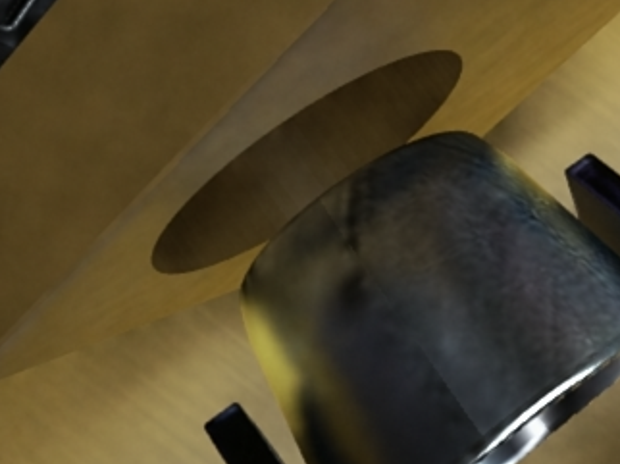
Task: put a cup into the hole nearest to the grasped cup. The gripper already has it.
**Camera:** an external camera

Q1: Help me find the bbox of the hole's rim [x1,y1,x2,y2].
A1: [151, 49, 462, 273]
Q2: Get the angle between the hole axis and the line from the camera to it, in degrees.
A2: 75°
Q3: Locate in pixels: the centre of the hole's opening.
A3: [316, 164]
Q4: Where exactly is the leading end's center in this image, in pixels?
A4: [360, 217]
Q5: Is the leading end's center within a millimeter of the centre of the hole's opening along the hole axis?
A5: No
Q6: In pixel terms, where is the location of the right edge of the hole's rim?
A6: [462, 62]
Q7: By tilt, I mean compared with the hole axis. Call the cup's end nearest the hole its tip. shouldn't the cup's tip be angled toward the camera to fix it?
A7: yes
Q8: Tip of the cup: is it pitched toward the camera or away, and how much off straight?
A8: Away, 5°
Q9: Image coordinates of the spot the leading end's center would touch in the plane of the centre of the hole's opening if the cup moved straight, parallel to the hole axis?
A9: [331, 177]
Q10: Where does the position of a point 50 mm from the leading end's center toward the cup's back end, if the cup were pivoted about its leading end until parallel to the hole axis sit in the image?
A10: [509, 416]
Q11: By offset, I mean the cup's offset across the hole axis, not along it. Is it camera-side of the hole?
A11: No.
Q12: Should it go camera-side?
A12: Yes.
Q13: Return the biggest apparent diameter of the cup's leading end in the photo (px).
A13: 289 px
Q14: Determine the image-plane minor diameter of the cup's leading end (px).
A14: 81 px
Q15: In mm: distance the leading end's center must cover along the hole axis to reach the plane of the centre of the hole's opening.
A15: 10.1 mm
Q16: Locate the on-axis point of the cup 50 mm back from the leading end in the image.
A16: [508, 416]
